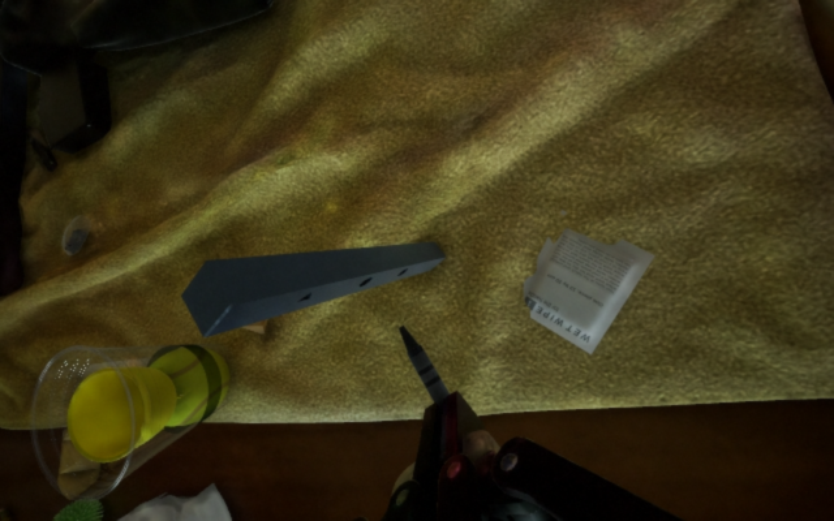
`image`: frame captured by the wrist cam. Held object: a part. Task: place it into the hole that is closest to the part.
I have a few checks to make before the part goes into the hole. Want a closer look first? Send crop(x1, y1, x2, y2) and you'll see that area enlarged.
crop(320, 240, 490, 410)
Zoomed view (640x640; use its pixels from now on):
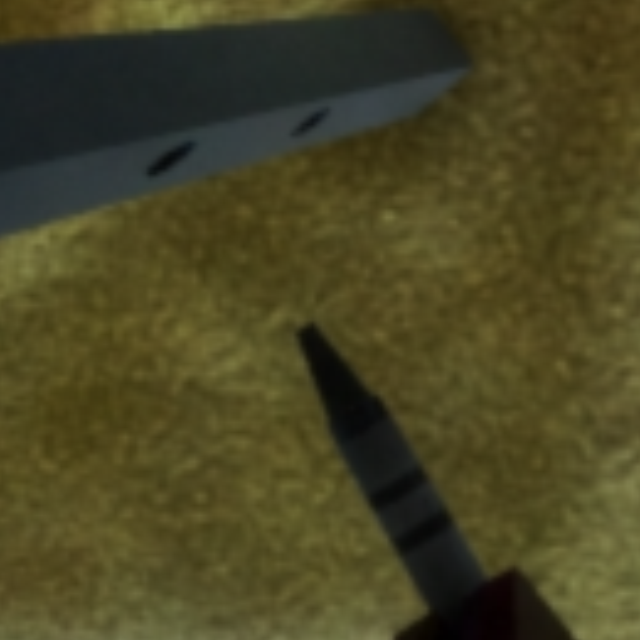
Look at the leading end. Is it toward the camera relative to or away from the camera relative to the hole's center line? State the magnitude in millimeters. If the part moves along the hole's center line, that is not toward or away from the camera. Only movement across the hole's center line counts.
Unclear from this view: probably between 4.0 mm toward and 8.0 mm away. A closer look or another angle would help.
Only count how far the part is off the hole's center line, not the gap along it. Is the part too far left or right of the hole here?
right
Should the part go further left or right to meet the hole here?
left
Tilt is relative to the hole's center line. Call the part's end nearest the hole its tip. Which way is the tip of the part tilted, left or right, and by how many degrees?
Right, 4.8 degrees
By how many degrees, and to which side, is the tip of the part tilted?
4.8° to the right
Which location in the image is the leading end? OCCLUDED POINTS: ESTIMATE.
(302, 324)
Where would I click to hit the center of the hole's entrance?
(170, 159)
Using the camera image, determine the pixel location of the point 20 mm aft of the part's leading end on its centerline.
(385, 468)
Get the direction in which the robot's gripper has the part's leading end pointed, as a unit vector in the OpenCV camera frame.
[-0.51, -0.82, 0.26]
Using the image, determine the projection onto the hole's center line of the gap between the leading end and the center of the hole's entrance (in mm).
27.8
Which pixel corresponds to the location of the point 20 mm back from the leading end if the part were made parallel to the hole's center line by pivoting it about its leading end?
(396, 460)
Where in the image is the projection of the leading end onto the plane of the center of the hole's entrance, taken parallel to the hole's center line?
(179, 148)
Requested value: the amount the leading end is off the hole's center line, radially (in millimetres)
2.9
